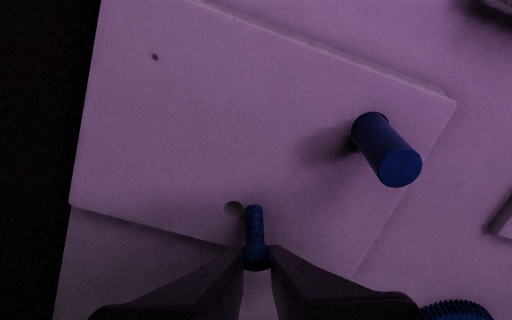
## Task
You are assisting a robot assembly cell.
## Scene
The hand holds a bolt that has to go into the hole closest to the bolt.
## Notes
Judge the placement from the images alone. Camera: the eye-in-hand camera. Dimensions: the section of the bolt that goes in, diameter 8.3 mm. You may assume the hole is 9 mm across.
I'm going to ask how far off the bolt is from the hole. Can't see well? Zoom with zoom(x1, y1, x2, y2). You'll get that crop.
zoom(200, 180, 300, 280)
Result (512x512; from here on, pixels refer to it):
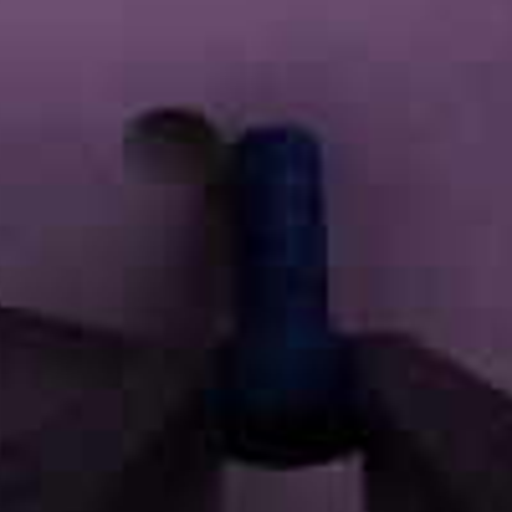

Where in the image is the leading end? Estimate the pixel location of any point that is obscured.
[276, 147]

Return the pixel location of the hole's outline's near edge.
[170, 108]

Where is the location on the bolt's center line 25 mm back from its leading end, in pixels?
[291, 405]

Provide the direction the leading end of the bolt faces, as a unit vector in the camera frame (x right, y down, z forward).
[-0.05, -0.79, 0.61]

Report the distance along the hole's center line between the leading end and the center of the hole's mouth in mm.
3 mm

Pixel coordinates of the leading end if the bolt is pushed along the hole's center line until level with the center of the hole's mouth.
[275, 127]

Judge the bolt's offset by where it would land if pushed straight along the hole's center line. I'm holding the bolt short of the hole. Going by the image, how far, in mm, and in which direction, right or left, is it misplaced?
10 mm, right

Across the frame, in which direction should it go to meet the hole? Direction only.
left

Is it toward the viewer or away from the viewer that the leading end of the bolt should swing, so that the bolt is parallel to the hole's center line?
Away

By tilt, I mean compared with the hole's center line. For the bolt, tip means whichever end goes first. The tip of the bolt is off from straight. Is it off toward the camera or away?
toward

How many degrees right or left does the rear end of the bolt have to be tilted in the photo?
1.9° left.

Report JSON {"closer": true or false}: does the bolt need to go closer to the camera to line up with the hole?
{"closer": false}
